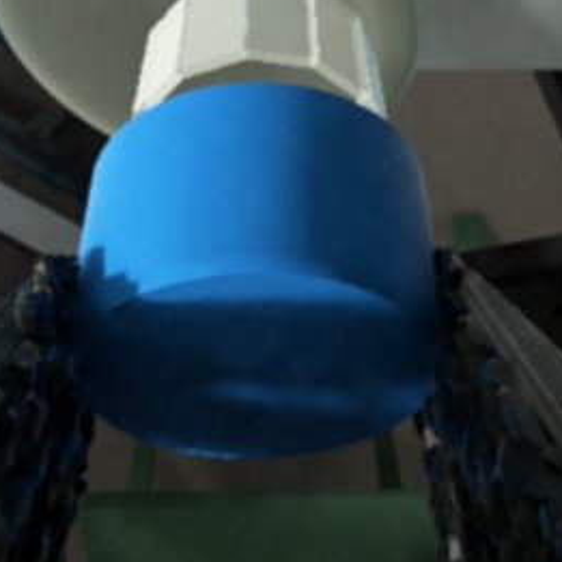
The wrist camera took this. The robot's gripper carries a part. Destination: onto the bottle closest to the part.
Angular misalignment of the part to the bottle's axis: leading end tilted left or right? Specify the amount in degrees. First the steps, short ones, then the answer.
Leading end at (259, 197)
20 mm back along its center line: (258, 363)
If it were straight, that would be at (257, 343)
The difference has a component of 0.6 px right
At about 10.23 px/mm, that's 0.6 / 10.23 = 0.1 mm
Its rear end leans asin(0.1 / 20) = 0° that way
Answer: 0°
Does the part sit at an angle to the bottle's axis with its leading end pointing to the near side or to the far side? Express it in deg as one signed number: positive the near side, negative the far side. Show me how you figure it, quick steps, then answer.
If it were straight, the part would be seen about 43° from end-on
It's seen about 53° from end-on
Its rear end leans 53 - 43 = 10° to the far side, so its leading end points to the near side
Answer: 10
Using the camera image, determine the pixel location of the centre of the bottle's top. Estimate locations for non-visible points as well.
(258, 159)
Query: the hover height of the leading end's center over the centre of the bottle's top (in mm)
6.6 mm
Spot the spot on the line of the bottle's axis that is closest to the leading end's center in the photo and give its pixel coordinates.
(258, 197)
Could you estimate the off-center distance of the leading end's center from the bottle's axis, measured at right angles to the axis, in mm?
0.1 mm
